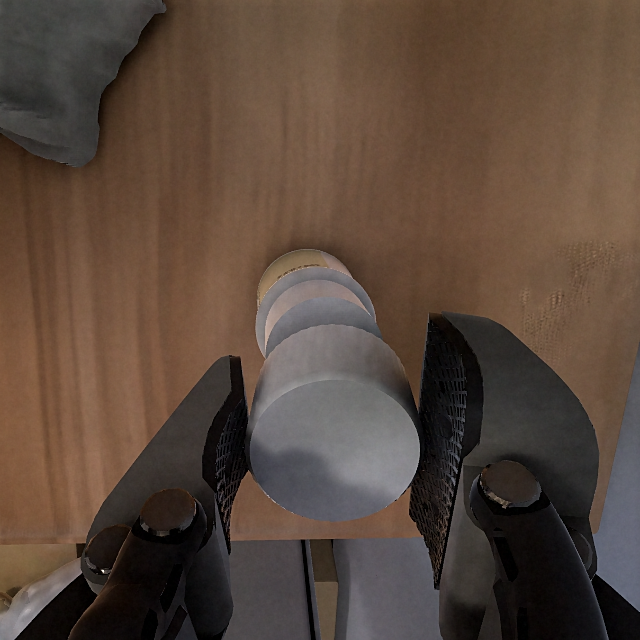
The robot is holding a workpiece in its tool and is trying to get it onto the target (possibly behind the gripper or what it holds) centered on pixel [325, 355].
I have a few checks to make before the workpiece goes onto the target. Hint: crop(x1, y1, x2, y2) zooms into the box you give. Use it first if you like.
crop(140, 280, 430, 570)
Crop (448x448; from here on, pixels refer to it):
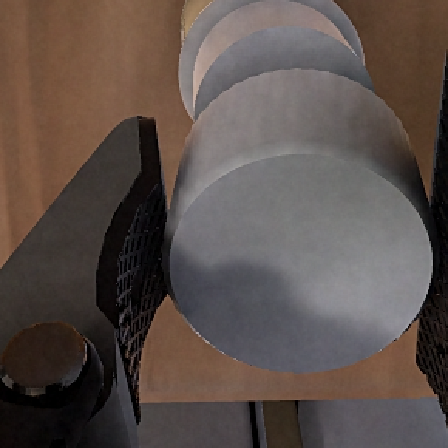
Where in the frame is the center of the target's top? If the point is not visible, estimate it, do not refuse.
(286, 115)
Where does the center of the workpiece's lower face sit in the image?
(297, 176)
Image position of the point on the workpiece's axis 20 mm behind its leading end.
(300, 251)
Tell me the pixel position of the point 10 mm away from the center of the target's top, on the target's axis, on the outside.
(293, 136)
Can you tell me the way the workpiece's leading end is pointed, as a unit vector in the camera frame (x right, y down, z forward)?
[0.00, -0.38, 0.92]
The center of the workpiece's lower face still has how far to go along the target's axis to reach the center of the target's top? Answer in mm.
17.0 mm
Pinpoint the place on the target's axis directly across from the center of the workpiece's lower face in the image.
(298, 152)
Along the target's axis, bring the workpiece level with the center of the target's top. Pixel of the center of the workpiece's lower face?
(285, 137)
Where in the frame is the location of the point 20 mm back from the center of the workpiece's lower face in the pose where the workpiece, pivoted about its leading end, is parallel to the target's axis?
(315, 236)
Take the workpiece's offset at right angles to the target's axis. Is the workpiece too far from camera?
Yes
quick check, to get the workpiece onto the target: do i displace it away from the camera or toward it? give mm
toward the camera, 3.8 mm
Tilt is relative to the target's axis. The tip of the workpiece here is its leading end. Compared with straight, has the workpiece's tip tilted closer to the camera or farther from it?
Closer to the camera.
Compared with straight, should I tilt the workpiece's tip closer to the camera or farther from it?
Farther from the camera.
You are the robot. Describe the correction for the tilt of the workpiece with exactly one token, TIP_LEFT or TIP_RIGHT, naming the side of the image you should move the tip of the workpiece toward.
TIP_LEFT
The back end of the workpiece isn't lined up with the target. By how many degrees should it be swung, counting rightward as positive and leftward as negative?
+7°
